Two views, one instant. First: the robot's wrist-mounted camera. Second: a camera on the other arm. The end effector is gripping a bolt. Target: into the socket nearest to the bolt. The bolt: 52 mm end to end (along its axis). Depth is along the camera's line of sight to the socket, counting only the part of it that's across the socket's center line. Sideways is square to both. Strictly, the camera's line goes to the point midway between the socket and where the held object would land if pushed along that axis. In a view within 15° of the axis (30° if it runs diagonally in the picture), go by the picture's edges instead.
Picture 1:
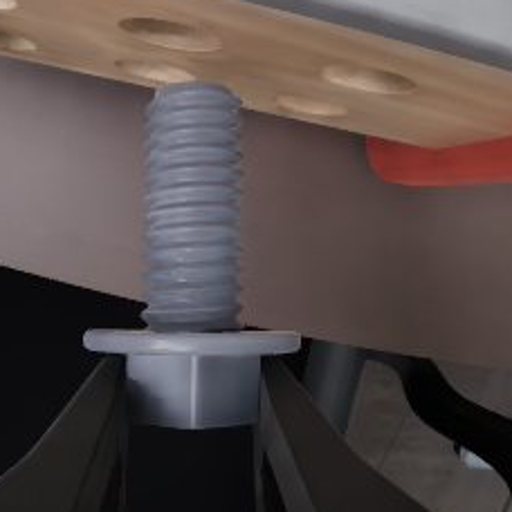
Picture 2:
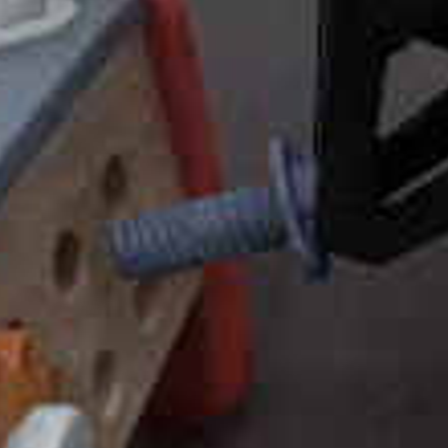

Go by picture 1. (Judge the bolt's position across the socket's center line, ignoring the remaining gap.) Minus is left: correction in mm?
-6.4 mm

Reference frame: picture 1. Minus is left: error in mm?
6.4 mm

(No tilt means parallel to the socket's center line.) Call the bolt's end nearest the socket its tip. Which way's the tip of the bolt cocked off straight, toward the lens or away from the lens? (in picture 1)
Away

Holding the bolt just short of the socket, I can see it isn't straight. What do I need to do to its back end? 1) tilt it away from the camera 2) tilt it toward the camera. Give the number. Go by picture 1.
1

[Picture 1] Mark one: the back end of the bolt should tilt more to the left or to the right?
left
